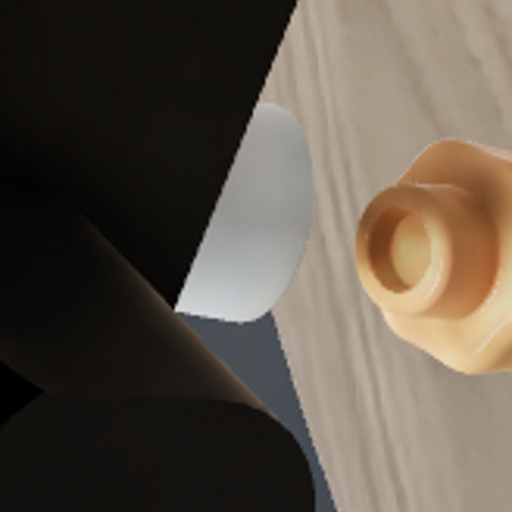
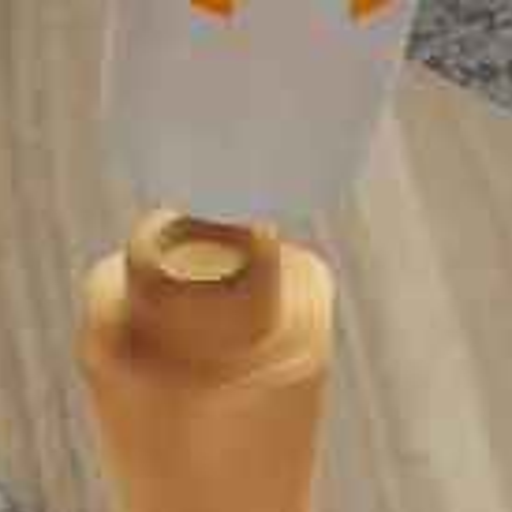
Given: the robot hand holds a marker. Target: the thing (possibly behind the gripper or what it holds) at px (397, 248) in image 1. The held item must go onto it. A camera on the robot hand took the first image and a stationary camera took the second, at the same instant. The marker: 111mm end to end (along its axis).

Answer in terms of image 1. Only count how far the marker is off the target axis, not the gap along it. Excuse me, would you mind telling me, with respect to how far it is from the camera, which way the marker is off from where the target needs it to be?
Too far from the camera
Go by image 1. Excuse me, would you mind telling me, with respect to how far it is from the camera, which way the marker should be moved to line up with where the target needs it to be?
Nearer the camera
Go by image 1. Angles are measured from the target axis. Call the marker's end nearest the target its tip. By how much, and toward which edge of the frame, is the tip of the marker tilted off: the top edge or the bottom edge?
6° toward the bottom edge
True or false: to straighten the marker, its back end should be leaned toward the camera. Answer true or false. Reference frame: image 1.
true
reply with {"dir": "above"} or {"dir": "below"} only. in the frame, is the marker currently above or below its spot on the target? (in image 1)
{"dir": "above"}
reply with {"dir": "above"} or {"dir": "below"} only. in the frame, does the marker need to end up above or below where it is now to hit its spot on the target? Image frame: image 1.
{"dir": "below"}
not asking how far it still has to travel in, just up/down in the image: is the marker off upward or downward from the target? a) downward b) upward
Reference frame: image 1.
b
